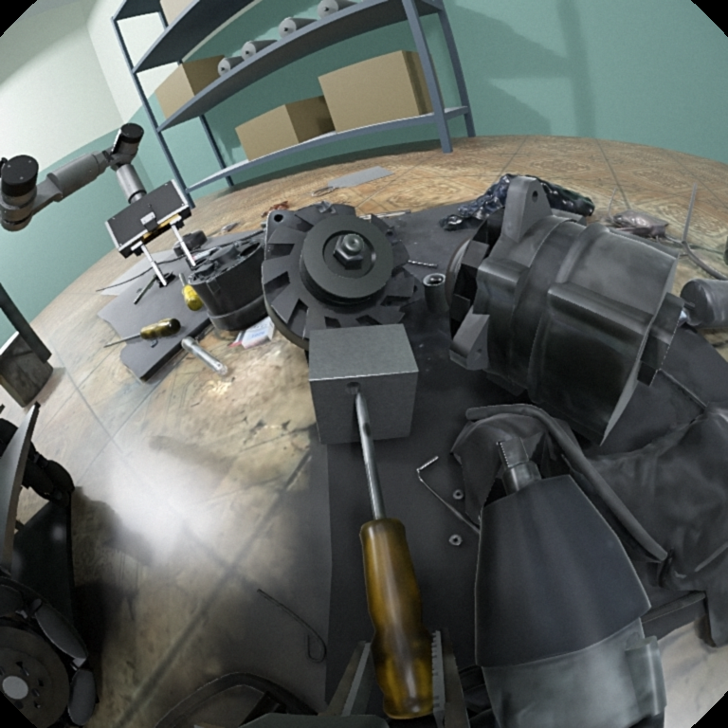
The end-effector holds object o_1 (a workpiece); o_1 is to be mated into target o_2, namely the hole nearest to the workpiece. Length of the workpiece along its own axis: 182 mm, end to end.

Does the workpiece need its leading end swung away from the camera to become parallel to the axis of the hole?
yes
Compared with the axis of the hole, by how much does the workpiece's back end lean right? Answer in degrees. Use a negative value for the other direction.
1
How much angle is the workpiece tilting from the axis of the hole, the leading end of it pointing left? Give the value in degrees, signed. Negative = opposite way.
1
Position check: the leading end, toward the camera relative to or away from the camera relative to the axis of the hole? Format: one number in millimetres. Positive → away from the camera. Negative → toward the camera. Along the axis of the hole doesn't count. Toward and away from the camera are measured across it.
0
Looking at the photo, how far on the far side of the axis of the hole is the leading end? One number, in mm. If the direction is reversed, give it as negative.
0
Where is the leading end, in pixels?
(358, 390)
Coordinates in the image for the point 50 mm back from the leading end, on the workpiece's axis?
(370, 460)
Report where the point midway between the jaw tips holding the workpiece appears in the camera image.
(405, 646)
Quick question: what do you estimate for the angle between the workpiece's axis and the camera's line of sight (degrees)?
50°
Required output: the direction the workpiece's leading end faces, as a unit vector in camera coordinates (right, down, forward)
[-0.13, -0.70, 0.70]
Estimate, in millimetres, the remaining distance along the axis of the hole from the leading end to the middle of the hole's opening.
2 mm
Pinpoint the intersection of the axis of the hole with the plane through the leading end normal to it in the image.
(353, 390)
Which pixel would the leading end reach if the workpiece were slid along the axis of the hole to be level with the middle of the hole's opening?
(358, 387)
